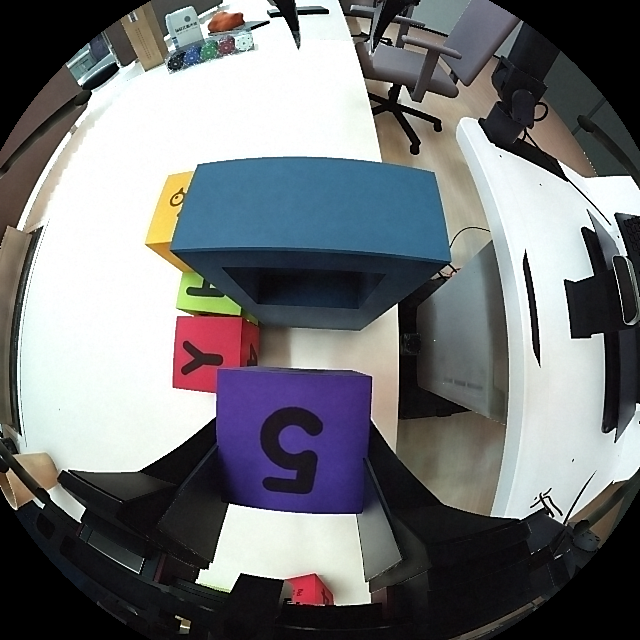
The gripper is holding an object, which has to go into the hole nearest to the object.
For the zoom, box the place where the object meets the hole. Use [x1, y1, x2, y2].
[130, 220, 450, 540]
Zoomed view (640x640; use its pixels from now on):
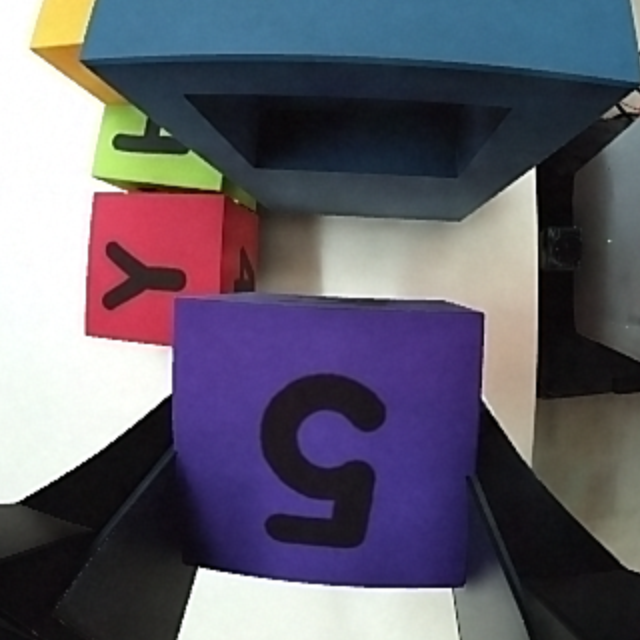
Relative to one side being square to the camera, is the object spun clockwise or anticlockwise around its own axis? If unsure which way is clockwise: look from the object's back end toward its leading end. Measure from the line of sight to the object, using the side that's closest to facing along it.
Anticlockwise
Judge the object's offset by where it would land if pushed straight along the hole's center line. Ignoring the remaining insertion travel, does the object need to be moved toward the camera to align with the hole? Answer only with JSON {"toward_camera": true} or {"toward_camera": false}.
{"toward_camera": true}
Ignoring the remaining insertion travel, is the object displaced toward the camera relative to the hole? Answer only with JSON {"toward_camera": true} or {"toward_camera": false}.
{"toward_camera": false}
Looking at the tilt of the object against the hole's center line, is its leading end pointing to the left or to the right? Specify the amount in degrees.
1° left
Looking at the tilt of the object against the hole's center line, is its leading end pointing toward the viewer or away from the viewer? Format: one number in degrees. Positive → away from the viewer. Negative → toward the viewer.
0
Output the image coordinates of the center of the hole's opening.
(350,144)
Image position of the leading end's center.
(338,301)
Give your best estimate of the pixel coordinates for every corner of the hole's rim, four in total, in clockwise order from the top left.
(181,94), (512,107), (457,178), (254,168)
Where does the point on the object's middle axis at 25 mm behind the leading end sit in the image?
(334,419)
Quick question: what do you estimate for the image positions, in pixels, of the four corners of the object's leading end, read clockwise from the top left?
(172,296), (251,291), (445,300), (485,311)
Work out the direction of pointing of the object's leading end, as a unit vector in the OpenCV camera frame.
[0.03, -0.99, 0.16]
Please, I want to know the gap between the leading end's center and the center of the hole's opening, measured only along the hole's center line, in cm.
3.1
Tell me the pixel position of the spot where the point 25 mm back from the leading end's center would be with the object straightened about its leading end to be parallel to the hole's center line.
(332,419)
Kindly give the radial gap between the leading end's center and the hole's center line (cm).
0.7
